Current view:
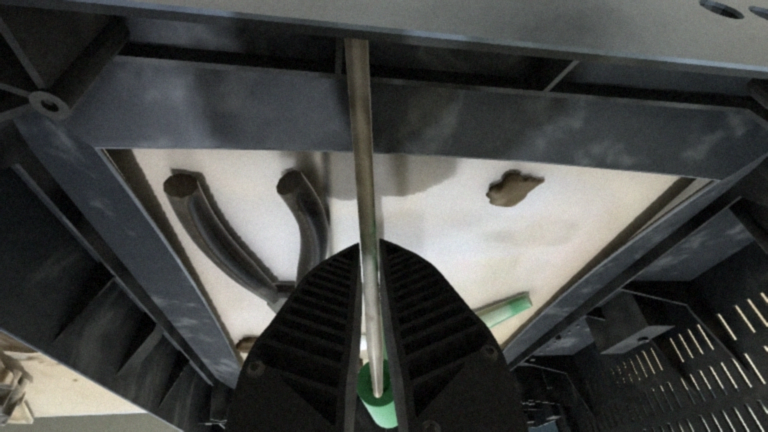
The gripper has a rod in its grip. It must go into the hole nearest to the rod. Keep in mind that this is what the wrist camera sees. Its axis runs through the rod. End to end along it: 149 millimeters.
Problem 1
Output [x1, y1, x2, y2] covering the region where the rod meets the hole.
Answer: [330, 332, 430, 432]
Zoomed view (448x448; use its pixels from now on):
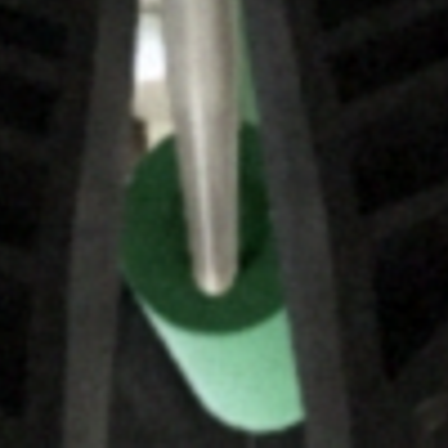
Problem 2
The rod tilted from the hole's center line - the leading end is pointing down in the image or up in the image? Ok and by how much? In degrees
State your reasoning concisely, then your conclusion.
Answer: Leading end at [214, 273]
30 mm back along its center line: [204, 103]
If it were straight, that would be at [179, 190]
The difference has a component of 90.0 px up in the image
At about 11.92 px/mm, that's 90.0 / 11.92 = 7.6 mm
Its tail end leans asin(7.6 / 30) = 15° that way, so its leading end points down in the image
=> Down, 15°
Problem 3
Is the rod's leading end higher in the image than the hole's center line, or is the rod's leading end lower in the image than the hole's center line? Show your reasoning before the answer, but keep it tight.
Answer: Leading end at [214, 273], hole at [217, 222]
Gap along the axis ≈ 9.2 mm
Pushed straight in, it lands at [223, 294]
Its miss has a component of 72.2 px down in the image
Scale that way ≈ 10.23 px/mm
Offset = 72.2 / 10.23 = 7.1 mm
=> Lower
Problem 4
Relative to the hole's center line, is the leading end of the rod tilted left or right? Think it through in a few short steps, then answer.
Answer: Leading end at [214, 273]
30 mm back along its center line: [204, 103]
If it were straight, that would be at [179, 190]
The difference has a component of 22.2 px right
At about 11.42 px/mm, that's 22.2 / 11.42 = 1.9 mm
Its tail end leans asin(1.9 / 30) = 4° that way, so its leading end points left
=> Left
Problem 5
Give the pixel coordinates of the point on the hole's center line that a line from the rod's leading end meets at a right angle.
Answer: [209, 199]
